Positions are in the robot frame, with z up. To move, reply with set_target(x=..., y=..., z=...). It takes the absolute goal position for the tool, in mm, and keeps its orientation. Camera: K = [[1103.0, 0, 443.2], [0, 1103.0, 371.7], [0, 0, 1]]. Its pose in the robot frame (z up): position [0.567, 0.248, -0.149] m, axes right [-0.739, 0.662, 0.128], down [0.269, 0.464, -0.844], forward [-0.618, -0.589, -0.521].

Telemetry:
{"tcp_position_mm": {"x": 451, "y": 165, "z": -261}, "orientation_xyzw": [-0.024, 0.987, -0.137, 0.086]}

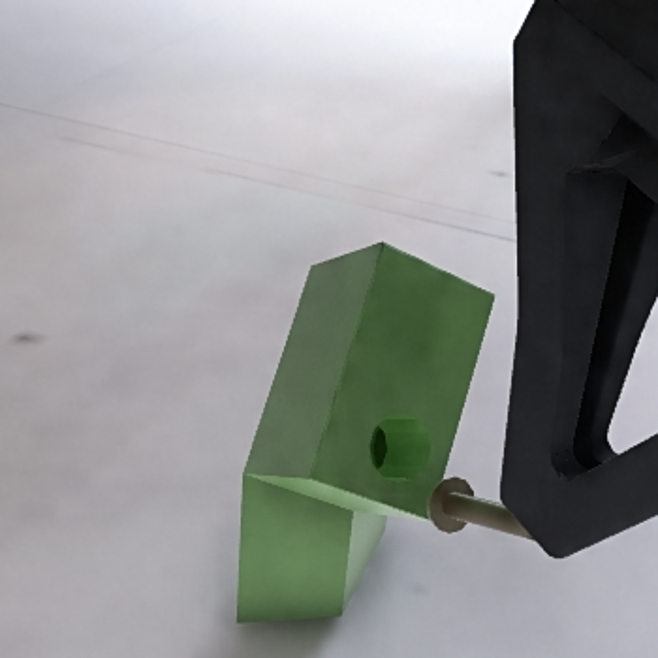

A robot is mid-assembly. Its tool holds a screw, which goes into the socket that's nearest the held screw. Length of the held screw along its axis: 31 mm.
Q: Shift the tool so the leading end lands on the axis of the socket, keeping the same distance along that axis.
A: set_target(x=450, y=159, z=-253)
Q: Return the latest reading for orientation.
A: [-0.024, 0.987, -0.137, 0.086]
